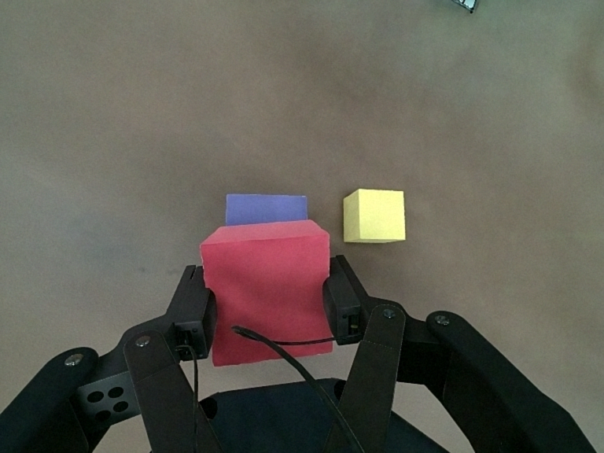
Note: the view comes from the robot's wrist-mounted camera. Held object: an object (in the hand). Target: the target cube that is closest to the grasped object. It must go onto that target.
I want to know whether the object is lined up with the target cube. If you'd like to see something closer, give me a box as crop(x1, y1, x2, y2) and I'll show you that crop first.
crop(150, 120, 380, 350)
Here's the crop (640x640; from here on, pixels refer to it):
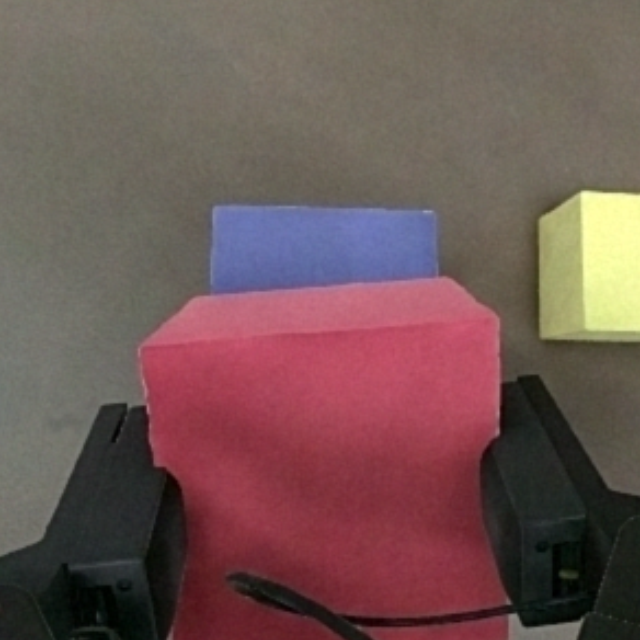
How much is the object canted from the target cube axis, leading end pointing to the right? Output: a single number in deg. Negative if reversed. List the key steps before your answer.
Leading end at [332, 405]
50 mm back along its center line: [335, 487]
If it were straight, that would be at [350, 411]
The difference has a component of 12.7 px to the left
At about 5.53 px/mm, that's 12.7 / 5.53 = 2.3 mm
Its upper end leans asin(2.3 / 50) = 3° that way, so its leading end points to the right
Final answer: 3
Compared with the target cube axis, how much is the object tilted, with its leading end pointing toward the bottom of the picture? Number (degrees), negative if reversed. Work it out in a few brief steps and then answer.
Leading end at [332, 405]
50 mm back along its center line: [335, 487]
If it were straight, that would be at [350, 411]
The difference has a component of 77.1 px toward the bottom of the picture
At about 5.6 px/mm, that's 77.1 / 5.6 = 13.8 mm
Its upper end leans asin(13.8 / 50) = 16° that way, so its leading end points toward the top of the picture
Final answer: -16
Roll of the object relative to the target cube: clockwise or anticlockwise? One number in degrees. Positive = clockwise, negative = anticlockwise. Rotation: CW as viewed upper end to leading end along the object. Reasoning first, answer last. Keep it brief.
Across its leading end, its midline runs from [205, 415] to [454, 395]
Matched to the target cube, that would run from [204, 404] to [454, 406]
So it's rolled about 5° anticlockwise
Final answer: -5
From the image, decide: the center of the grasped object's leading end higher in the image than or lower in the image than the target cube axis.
Lower
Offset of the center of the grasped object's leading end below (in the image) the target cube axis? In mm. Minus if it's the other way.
21.5
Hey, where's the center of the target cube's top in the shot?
[325, 320]
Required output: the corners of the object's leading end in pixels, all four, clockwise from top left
[193, 292], [449, 276], [459, 508], [216, 532]
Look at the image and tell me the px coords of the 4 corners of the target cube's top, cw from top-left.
[211, 199], [438, 209], [437, 438], [203, 440]
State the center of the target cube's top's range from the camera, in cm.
20.8 cm
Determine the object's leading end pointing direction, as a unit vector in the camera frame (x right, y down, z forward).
[-0.12, -0.16, 0.98]
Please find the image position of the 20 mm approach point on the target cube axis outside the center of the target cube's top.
[330, 313]
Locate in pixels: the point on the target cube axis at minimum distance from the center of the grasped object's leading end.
[328, 316]
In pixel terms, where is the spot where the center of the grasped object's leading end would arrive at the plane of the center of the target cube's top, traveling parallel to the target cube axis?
[329, 404]
